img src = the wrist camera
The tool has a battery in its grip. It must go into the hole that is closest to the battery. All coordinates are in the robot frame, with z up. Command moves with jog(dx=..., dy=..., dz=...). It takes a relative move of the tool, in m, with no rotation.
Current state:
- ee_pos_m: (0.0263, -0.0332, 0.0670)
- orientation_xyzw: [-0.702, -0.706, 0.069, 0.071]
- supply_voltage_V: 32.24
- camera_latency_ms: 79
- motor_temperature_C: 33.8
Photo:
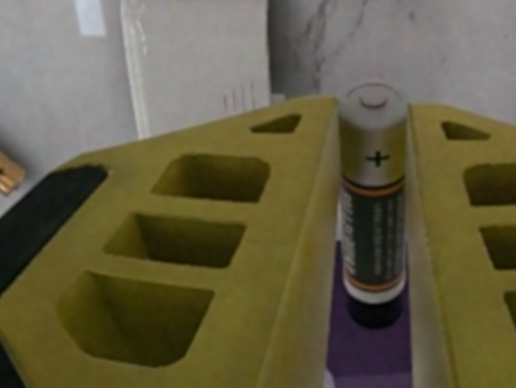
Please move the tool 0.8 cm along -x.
jog(dx=-0.0080, dy=0.0000, dz=0.0000)
